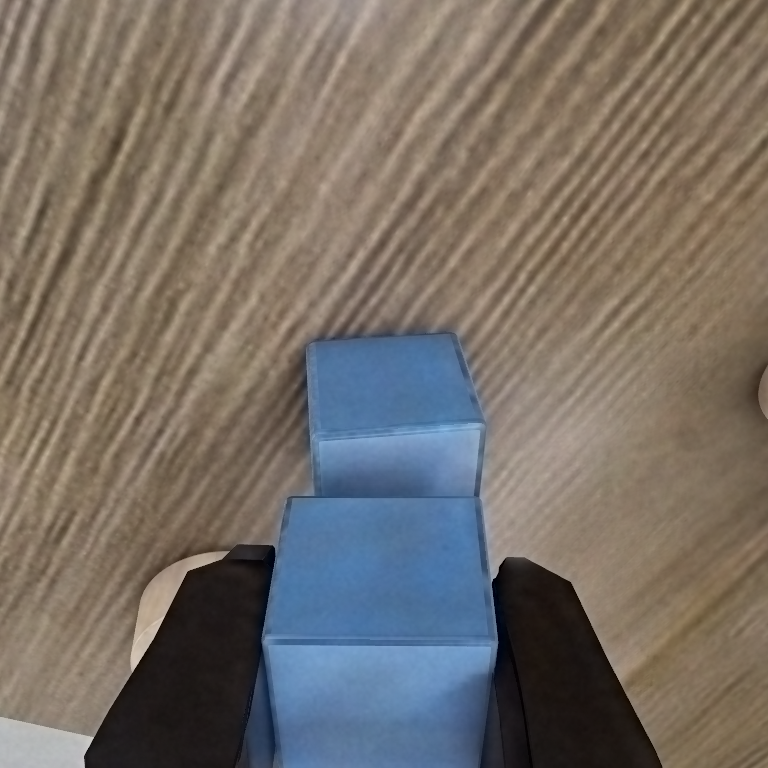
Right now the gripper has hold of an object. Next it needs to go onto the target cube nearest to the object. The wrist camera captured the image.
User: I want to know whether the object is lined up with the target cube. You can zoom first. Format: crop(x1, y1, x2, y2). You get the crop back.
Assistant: crop(160, 330, 590, 760)
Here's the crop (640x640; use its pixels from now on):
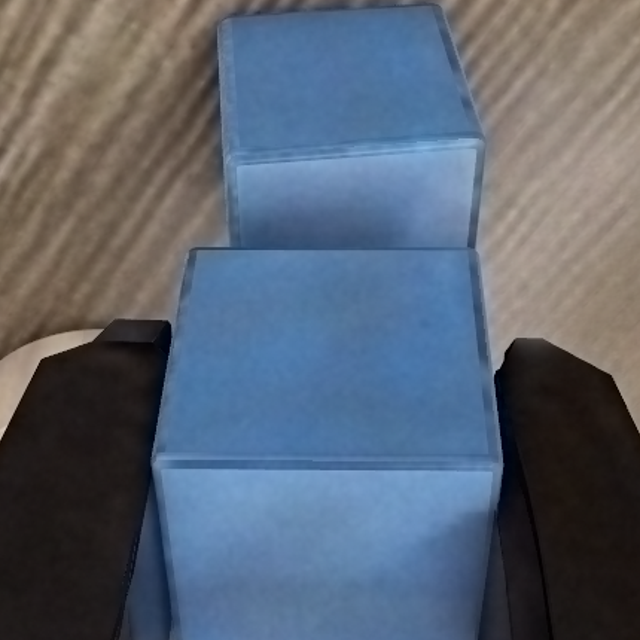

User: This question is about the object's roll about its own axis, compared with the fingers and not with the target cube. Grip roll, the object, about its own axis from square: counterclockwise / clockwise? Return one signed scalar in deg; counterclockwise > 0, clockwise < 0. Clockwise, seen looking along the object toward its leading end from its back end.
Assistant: 1

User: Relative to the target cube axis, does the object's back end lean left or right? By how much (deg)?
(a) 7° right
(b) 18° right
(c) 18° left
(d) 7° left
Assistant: d

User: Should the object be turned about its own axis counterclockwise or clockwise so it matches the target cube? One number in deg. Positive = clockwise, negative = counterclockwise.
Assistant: 0

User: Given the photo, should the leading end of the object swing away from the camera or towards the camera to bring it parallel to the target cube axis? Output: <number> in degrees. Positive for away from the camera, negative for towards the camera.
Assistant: -1

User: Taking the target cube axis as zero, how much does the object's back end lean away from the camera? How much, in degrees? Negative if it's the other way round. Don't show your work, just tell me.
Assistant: -1

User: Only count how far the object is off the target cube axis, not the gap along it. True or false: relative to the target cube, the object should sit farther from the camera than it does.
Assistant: False

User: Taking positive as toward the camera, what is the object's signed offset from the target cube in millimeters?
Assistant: -1 mm

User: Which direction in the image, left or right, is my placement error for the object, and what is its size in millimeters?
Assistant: Left, 4 mm

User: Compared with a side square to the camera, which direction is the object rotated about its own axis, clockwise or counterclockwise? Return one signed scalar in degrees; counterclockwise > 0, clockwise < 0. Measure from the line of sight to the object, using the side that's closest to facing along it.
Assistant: 1
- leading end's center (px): (333, 347)
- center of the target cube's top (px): (356, 251)
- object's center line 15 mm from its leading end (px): (330, 462)
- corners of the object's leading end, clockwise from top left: (185, 241), (479, 243), (463, 441), (204, 437)
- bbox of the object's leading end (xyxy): [185, 241, 479, 441]
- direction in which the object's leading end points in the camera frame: [0.02, -0.57, 0.82]
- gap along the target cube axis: 13 mm
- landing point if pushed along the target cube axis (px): (322, 265)
